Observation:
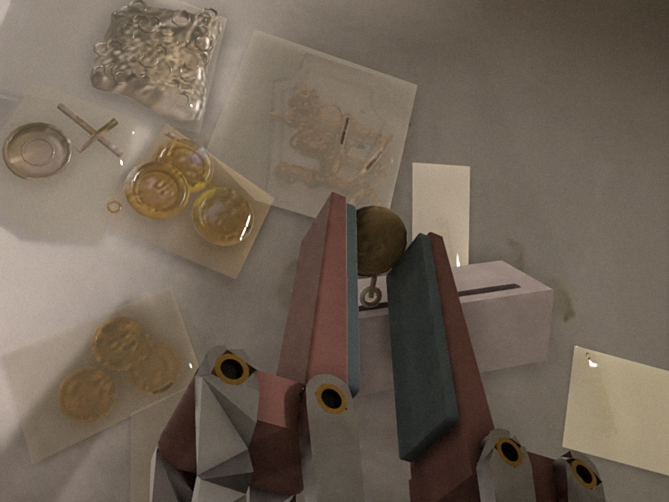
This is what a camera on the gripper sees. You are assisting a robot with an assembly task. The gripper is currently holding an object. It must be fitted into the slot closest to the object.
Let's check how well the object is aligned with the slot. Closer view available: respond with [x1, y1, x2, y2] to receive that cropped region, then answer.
[280, 180, 470, 370]
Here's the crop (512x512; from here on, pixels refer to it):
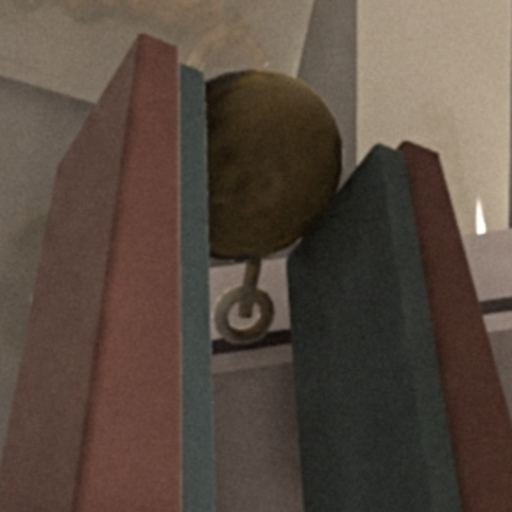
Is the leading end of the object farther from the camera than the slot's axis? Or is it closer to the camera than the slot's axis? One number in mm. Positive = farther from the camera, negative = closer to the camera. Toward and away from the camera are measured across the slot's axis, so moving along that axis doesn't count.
-0.4
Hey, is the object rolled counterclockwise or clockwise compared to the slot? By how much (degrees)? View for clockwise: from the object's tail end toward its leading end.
clockwise, 9°
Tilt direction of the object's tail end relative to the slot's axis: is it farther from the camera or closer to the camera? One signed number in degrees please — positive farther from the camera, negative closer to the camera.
-5
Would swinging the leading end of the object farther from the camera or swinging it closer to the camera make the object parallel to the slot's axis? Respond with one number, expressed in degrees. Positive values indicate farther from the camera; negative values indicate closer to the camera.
-5
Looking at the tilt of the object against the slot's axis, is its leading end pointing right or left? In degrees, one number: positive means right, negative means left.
-1
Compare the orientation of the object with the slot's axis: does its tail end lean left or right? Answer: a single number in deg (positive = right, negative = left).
1
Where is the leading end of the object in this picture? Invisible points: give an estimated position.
(243, 342)
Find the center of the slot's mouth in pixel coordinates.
(249, 342)
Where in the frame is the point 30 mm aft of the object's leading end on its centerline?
(246, 84)
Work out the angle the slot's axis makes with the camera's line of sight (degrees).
66°
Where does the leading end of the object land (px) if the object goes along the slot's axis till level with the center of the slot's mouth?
(243, 343)
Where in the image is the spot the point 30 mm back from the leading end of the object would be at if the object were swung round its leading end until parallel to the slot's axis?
(242, 76)
